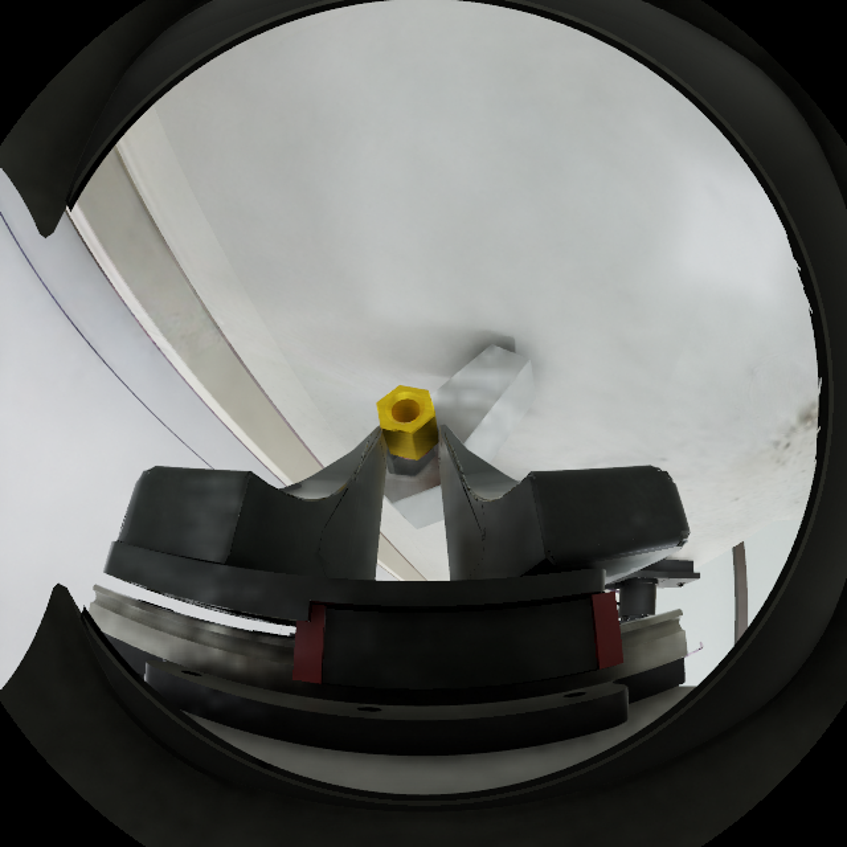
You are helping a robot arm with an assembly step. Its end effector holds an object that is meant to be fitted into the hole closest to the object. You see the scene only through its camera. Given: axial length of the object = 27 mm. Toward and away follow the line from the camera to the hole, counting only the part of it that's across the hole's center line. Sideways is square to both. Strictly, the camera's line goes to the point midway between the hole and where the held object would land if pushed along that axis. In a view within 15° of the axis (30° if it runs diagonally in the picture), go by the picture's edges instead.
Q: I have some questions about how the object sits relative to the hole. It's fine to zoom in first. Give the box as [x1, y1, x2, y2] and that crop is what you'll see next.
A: [360, 370, 500, 510]
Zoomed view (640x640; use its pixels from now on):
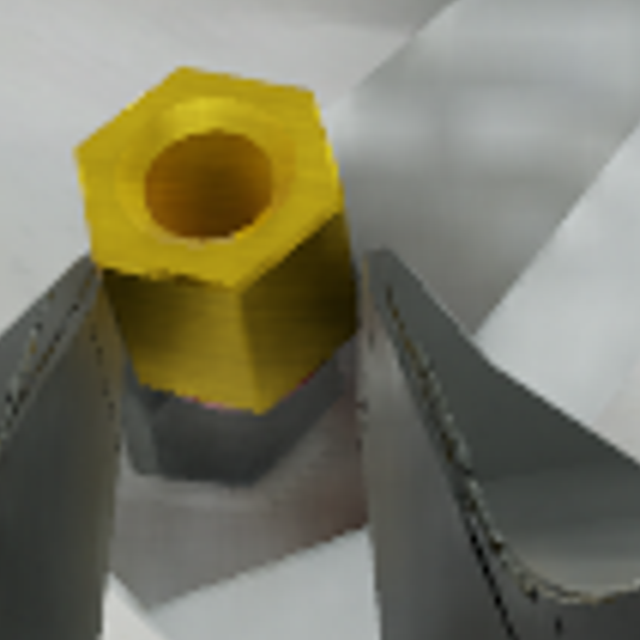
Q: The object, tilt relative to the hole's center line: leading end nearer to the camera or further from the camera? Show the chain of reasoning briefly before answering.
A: If it were straight, the object would be seen about 41° from end-on
It's seen about 31° from end-on
Its tail end leans 41 - 31 = 10° nearer to the camera, so its leading end points further from the camera
Answer: Further
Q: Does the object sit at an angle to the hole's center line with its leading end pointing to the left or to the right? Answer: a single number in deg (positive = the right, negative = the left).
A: -9
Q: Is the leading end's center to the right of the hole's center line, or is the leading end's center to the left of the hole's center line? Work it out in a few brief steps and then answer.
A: Leading end at (242,330), hole at (225,380)
Gap along the axis ≈ 6.8 mm
Pushed straight in, it lands at (265,367)
Its miss has a component of 40.9 px to the right
Scale that way ≈ 9.68 px/mm
Offset = 40.9 / 9.68 = 4.2 mm
Answer: Right
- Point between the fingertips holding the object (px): (233,236)
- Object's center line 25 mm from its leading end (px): (208,183)
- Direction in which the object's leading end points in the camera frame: [0.09, 0.55, 0.83]
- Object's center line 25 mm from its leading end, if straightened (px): (145,172)
